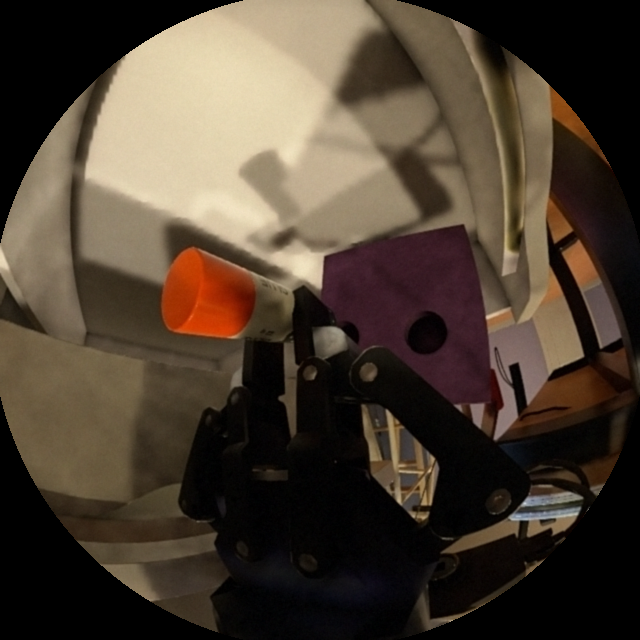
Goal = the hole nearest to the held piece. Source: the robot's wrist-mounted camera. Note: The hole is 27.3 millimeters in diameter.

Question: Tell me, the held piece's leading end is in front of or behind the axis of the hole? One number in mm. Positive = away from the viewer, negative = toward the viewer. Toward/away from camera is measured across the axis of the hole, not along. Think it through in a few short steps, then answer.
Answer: Leading end at [318, 324], hole at [341, 339]
Gap along the axis ≈ 24.9 mm
Pushed straight in, it lands at [337, 333]
Its miss has a component of 6.0 px away from the viewer
Scale that way ≈ 1.19 px/mm
Offset = 6.0 / 1.19 = 5.0 mm
=> +5.0

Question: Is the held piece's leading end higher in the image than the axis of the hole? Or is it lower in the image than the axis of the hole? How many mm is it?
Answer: 2.4 mm higher

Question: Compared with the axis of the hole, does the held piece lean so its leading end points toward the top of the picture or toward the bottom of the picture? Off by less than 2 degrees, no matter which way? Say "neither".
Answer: Up

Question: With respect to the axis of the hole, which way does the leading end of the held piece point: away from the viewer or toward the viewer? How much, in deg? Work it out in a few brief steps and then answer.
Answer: Leading end at [318, 324]
50 mm back along its center line: [267, 311]
If it were straight, that would be at [258, 297]
The difference has a component of 11.9 px toward the viewer
At about 1.33 px/mm, that's 11.9 / 1.33 = 8.9 mm
Its back end leans asin(8.9 / 50) = 10° that way, so its leading end points away from the viewer
=> 10 degrees away
